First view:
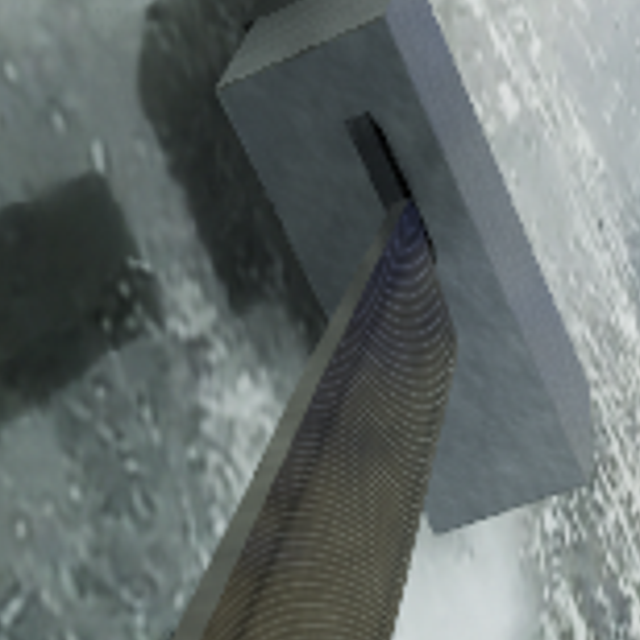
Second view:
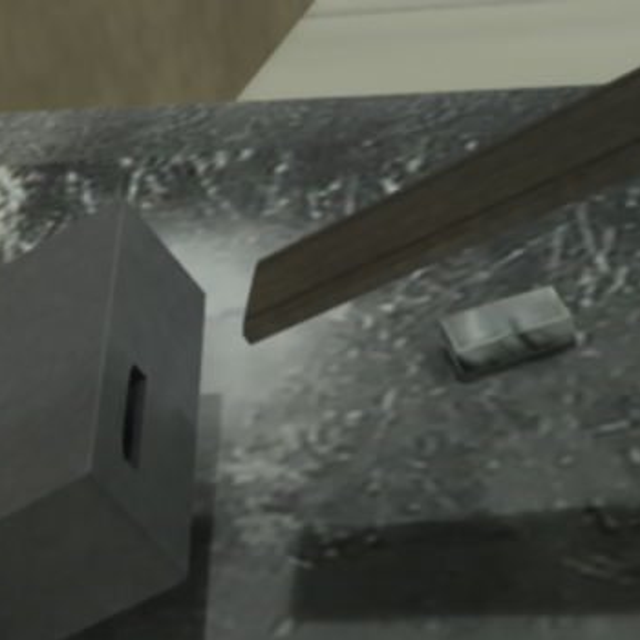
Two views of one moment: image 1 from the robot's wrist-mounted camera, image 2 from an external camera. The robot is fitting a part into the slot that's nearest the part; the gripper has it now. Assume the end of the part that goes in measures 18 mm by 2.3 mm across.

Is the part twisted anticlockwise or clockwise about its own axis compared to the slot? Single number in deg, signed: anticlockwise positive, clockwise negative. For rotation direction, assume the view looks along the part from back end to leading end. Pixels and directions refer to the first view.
-6
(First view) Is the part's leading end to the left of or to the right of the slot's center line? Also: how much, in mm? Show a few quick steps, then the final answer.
Leading end at (428, 279), slot at (394, 194)
Gap along the axis ≈ 21.6 mm
Pushed straight in, it lands at (444, 206)
Its miss has a component of 51.0 px to the right
Scale that way ≈ 8.82 px/mm
Offset = 51.0 / 8.82 = 5.8 mm
Answer: 5.8 mm right
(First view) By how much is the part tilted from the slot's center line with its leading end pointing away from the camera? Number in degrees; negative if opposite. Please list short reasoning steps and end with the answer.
If it were straight, the part would be seen about 23° from end-on
It's seen about 20° from end-on
Its back end leans 23 - 20 = 3° nearer to the camera, so its leading end points further from the camera
Answer: 3
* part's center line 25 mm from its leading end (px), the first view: (398, 370)
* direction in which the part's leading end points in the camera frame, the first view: [0.13, -0.55, 0.82]
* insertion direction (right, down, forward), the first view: [0.10, -0.59, 0.80]
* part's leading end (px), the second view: (253, 300)
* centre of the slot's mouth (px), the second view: (134, 414)
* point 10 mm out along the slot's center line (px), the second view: (197, 381)
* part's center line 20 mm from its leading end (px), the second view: (391, 233)
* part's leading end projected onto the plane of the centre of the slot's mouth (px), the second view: (114, 374)
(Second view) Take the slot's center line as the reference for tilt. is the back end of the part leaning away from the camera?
no
